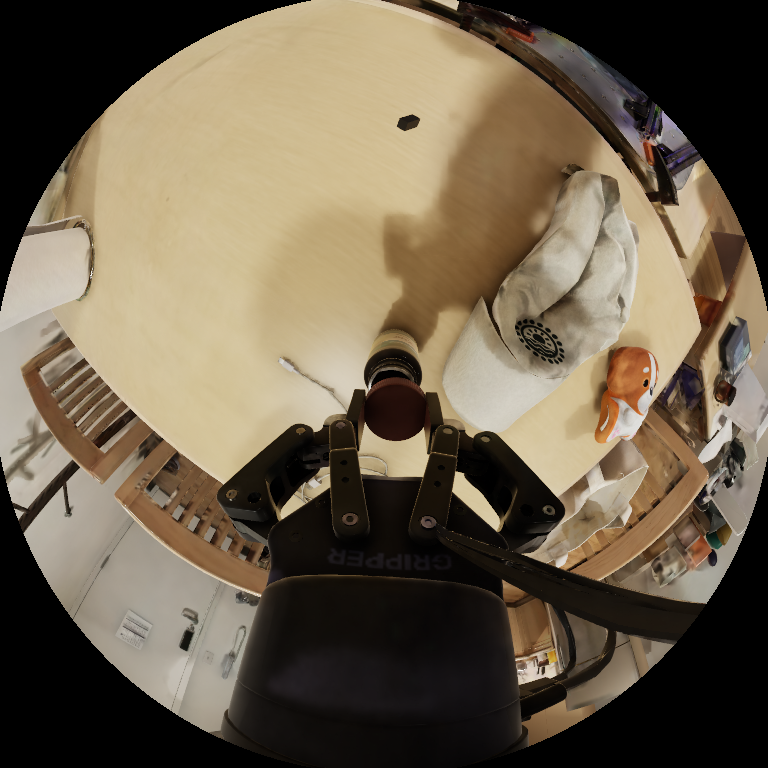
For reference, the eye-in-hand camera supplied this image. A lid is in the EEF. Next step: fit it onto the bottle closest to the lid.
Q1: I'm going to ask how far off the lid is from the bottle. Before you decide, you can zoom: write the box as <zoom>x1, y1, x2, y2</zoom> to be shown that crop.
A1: <zoom>310, 330, 430, 450</zoom>
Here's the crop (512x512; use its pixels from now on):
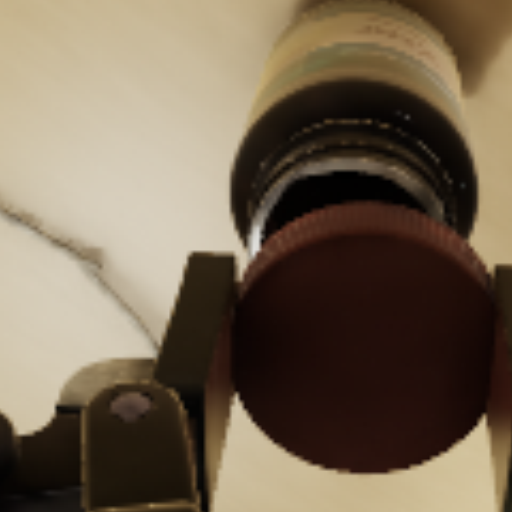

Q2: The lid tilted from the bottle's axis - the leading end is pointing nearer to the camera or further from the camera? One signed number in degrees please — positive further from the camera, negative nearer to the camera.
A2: 3

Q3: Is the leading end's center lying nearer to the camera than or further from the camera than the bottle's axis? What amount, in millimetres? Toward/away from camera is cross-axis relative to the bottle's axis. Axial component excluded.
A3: further, 0.3 mm
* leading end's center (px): [366, 326]
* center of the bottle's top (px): [349, 254]
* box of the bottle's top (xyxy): [249, 159, 452, 340]
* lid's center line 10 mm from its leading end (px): [365, 358]
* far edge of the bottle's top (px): [345, 343]
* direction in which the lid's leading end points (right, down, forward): [0.05, -0.39, 0.92]
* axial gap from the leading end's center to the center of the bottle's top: 23.4 mm
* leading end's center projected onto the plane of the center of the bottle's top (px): [369, 257]
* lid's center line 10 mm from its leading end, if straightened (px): [365, 361]
